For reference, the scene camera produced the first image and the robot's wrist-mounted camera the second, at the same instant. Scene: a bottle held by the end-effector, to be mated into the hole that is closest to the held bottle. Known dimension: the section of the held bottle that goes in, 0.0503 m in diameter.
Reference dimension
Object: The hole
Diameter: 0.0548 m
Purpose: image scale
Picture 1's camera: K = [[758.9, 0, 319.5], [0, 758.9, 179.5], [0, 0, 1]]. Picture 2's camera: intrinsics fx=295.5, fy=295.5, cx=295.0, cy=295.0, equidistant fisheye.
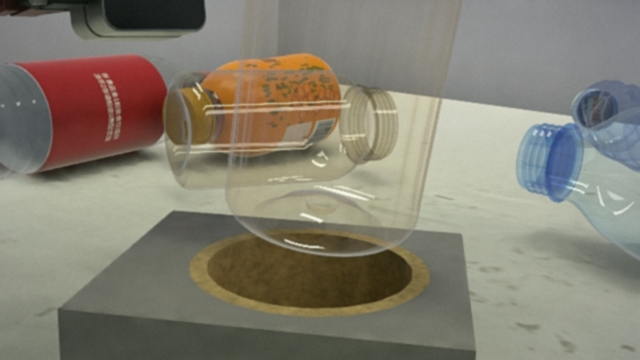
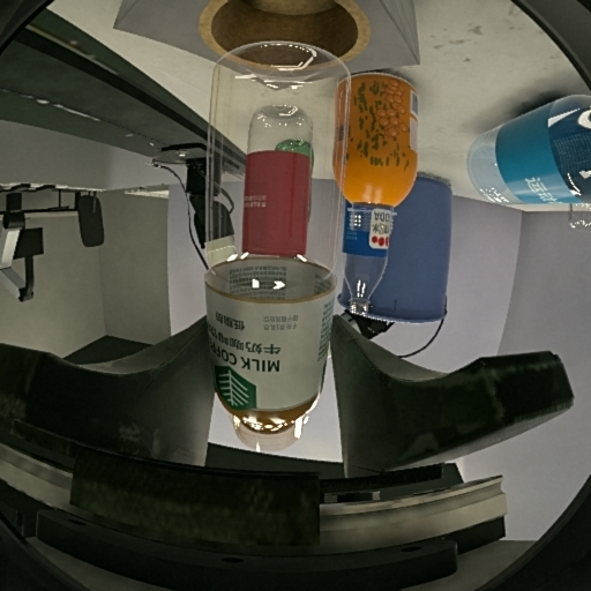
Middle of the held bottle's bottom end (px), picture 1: (318, 222)
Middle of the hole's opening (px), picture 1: (310, 265)
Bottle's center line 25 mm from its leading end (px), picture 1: (332, 132)
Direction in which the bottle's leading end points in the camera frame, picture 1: [-0.14, 0.93, 0.35]
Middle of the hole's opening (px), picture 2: (284, 33)
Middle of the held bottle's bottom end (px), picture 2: (282, 62)
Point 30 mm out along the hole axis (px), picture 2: (278, 98)
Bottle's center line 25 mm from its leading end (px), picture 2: (278, 122)
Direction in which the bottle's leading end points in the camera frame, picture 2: [0.06, -0.92, -0.38]
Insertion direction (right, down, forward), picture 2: [0.06, -0.97, -0.24]
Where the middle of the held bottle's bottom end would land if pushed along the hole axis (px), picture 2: (284, 37)
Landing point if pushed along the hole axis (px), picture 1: (316, 268)
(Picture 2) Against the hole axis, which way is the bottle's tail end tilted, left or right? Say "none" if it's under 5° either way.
none
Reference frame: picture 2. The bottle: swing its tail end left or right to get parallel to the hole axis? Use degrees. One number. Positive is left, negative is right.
1
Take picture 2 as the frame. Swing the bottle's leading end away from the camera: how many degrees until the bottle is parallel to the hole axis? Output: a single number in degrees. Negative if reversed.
9
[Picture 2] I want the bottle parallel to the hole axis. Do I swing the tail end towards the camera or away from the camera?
Towards
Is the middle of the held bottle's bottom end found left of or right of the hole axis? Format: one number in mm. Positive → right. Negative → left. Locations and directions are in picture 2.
0.4
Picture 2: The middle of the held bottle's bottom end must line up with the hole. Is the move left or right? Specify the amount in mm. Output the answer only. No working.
0.4 mm left
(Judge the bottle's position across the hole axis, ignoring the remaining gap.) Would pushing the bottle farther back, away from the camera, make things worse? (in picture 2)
Yes
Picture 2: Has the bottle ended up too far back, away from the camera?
Yes
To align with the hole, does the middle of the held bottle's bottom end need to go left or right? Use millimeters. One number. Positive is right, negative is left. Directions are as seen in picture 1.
-1.9
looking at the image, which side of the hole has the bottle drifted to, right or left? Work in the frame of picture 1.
right
